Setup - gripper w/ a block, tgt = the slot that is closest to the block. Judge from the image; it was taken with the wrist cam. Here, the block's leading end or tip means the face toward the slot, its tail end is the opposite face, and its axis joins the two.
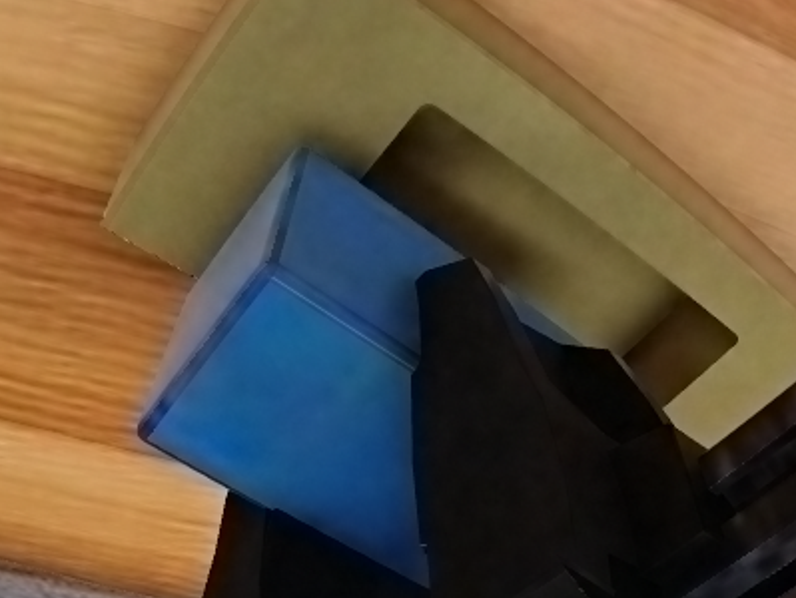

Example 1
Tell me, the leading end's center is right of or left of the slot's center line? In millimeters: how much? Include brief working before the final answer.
Leading end at (427, 344), slot at (531, 306)
Gap along the axis ≈ 8.3 mm
Pushed straight in, it lands at (422, 308)
Its miss has a component of 107.3 px left
Scale that way ≈ 7.04 px/mm
Offset = 107.3 / 7.04 = 15.2 mm
=> Left, 15.2 mm
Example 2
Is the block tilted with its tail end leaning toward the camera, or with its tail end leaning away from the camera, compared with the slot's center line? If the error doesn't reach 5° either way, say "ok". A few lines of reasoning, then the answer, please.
If it were straight, the block would be seen about 38° from end-on
It's seen about 36° from end-on
Its tail end leans 38 - 36 = 2° toward the camera, so its leading end points away from the camera
=> ok
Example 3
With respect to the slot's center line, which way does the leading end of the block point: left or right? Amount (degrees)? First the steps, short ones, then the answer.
Leading end at (427, 344)
10 mm back along its center line: (426, 392)
If it were straight, that would be at (434, 393)
The difference has a component of 7.1 px left
At about 7.96 px/mm, that's 7.1 / 7.96 = 0.9 mm
Its tail end leans asin(0.9 / 10) = 5° that way, so its leading end points right
=> Right, 5°
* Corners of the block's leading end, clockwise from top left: (302, 138), (655, 394), (520, 501), (182, 294)
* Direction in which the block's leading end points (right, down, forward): [0.06, -0.63, 0.77]
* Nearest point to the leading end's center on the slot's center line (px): (542, 342)
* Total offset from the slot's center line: 15.7 mm
